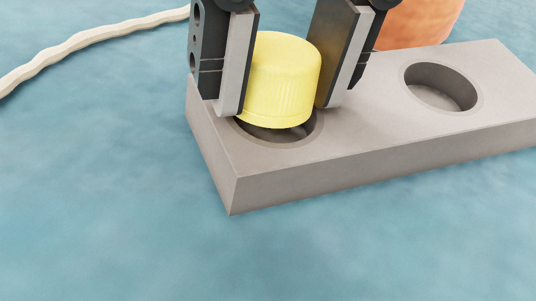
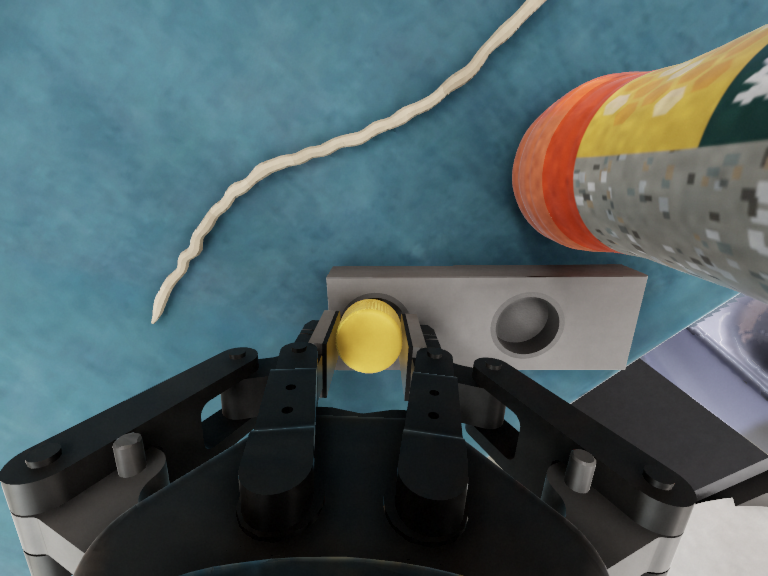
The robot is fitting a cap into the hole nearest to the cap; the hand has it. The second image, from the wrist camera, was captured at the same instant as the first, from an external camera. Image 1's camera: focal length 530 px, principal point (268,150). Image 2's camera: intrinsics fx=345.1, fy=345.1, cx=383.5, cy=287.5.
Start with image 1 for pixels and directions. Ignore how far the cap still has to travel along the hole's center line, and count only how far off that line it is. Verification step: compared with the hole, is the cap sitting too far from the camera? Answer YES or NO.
NO

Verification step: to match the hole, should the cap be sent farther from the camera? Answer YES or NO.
YES

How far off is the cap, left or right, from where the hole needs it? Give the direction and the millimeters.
2 mm left

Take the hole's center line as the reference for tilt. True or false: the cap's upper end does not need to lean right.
false

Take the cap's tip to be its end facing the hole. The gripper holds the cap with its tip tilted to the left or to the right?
The tip is tilted to the right.

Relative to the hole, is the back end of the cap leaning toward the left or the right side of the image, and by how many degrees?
Toward the left side, 3.9 degrees

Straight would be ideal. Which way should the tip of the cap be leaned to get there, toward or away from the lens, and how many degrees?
Away from the lens, 9.3°
